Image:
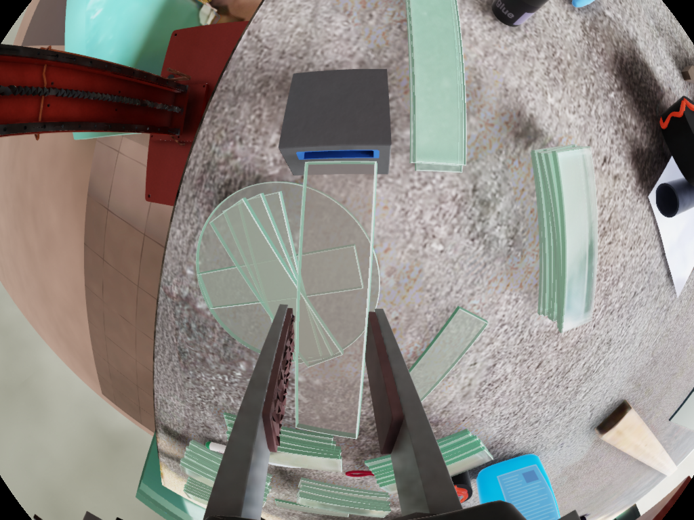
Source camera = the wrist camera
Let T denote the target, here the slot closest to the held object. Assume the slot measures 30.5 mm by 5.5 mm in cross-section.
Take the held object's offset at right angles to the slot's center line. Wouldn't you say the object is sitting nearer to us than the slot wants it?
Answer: Yes
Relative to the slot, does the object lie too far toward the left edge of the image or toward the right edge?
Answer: It lies too far toward the right edge.
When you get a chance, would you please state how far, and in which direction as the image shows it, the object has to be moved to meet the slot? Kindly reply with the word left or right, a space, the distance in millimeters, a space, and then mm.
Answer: left 2 mm
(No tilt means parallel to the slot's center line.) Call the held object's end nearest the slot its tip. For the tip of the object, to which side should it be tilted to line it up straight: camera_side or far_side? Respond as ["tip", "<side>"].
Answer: ["tip", "far_side"]
